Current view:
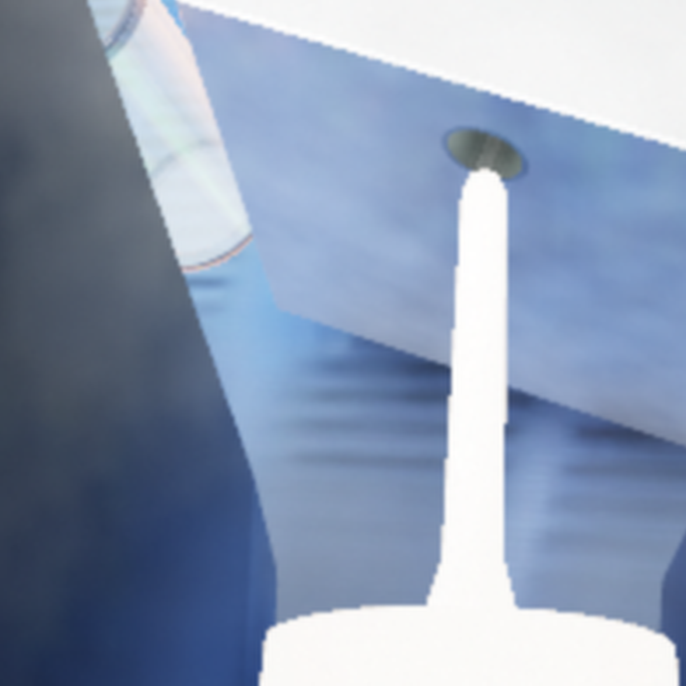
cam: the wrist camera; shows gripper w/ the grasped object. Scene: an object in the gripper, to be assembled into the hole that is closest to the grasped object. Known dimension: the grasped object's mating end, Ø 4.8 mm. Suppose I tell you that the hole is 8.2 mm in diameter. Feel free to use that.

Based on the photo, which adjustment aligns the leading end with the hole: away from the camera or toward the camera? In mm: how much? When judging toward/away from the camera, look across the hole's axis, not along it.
3.5 mm toward
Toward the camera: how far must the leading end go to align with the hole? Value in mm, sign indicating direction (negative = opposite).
3.5
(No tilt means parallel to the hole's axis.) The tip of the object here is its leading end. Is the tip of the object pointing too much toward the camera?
No
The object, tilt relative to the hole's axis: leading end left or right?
Left
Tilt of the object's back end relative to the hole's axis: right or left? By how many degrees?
16.9° right
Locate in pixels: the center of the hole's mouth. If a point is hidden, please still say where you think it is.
(485, 154)
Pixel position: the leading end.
(484, 178)
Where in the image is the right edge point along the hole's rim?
(522, 169)
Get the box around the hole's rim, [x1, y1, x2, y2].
[447, 130, 523, 178]
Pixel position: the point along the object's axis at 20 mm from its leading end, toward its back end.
(478, 358)
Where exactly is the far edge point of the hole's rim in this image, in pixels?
(477, 173)
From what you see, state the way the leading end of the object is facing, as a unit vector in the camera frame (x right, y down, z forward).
[0.02, -0.81, 0.58]
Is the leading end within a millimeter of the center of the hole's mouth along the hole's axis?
Yes
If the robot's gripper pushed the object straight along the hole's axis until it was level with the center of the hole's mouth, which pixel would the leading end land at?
(486, 173)
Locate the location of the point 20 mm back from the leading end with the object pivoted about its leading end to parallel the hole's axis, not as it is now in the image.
(416, 348)
